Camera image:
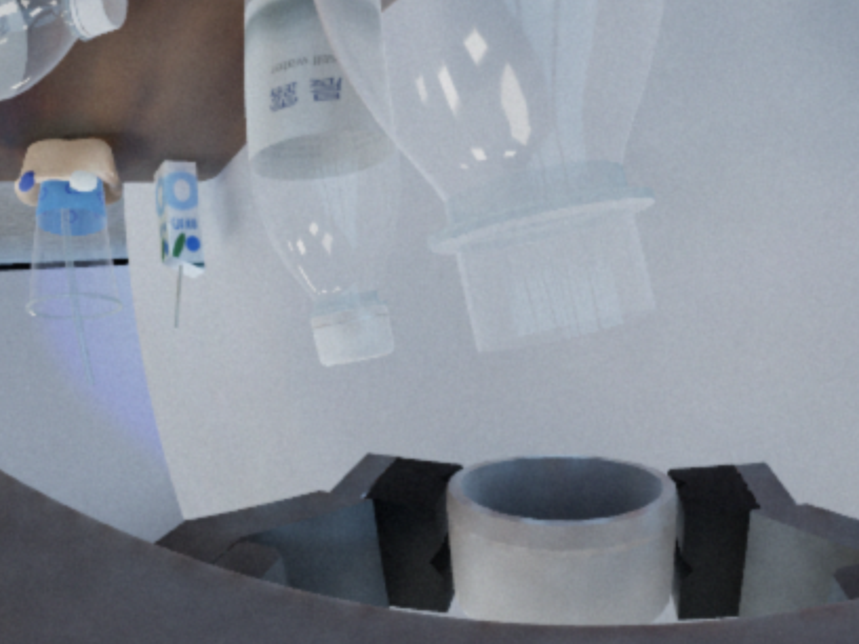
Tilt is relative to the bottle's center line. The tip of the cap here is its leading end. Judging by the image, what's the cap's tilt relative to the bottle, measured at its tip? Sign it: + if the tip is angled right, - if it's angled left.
14°
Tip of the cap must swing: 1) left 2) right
1
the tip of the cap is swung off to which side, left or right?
right
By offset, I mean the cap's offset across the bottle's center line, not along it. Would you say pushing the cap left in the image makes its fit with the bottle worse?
Yes
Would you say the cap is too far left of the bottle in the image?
Yes
